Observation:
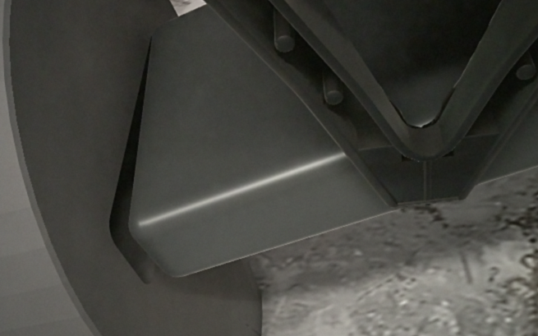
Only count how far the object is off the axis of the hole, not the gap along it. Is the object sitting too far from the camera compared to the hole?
No
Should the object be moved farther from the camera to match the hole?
Yes
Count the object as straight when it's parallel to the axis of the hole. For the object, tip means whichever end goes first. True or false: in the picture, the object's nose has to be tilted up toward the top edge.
True
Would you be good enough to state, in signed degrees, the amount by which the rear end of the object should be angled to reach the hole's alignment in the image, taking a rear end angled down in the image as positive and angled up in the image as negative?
+6°
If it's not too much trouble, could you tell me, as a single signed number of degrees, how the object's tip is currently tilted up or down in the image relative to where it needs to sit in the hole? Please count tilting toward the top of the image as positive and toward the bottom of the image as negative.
-6°
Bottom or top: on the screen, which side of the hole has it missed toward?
top
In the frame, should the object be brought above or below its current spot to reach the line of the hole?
Below
